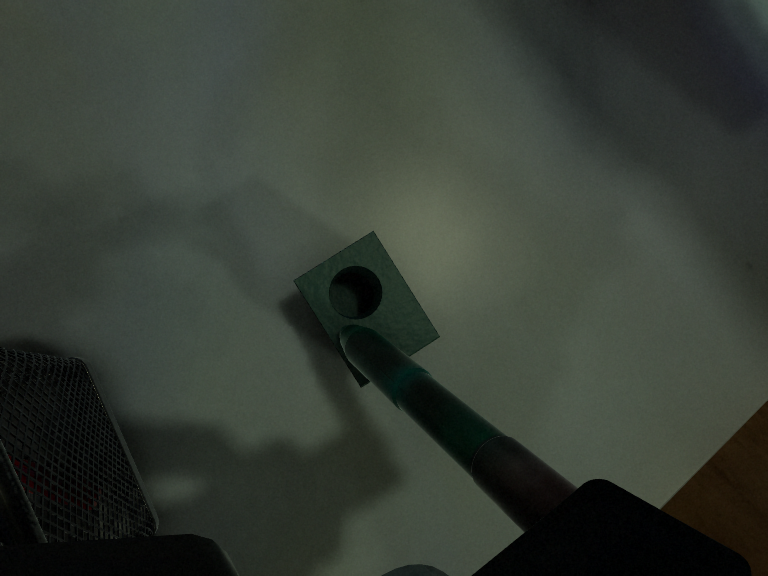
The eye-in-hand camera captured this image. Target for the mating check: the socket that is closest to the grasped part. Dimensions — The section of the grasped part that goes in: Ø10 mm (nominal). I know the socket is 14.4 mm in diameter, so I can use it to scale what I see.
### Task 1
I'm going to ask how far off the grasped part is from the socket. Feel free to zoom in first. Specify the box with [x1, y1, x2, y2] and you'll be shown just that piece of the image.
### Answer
[220, 220, 450, 450]
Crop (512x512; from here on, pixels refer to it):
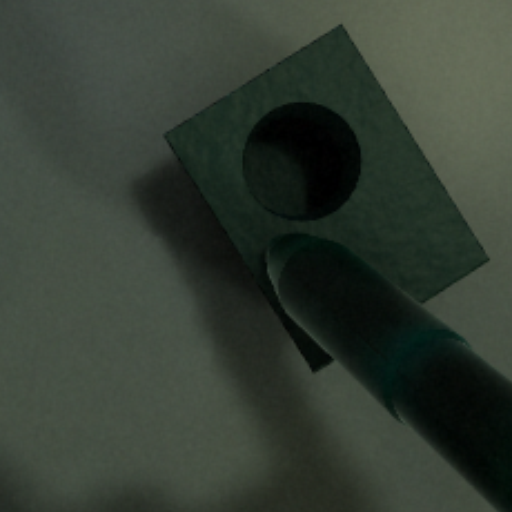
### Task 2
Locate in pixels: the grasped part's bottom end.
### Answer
[278, 246]
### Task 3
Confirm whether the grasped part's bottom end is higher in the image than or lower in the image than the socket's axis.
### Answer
Lower
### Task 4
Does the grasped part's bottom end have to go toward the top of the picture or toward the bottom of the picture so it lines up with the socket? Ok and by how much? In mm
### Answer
10.3 mm up
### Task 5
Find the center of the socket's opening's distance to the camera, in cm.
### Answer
17.3 cm
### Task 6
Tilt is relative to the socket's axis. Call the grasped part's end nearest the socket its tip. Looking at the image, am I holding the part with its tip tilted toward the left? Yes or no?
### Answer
Yes
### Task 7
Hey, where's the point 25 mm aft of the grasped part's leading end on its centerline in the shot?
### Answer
[360, 317]
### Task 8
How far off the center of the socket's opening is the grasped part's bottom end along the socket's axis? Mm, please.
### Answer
Hard to tell from nearly end-on: roughly 0 to 8 mm. A side view would help.
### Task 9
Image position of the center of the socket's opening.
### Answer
[302, 161]
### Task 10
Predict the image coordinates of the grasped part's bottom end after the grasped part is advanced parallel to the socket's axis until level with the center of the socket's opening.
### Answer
[278, 246]
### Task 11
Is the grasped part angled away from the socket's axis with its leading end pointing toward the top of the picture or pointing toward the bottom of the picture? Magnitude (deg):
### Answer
15° up
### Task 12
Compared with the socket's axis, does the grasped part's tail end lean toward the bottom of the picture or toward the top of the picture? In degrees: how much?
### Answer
15° down
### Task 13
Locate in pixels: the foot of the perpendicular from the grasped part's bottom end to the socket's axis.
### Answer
[302, 161]
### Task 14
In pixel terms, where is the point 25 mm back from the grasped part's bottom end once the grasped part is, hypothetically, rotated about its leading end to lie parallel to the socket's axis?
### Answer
[283, 257]
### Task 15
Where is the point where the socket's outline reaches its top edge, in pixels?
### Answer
[302, 101]
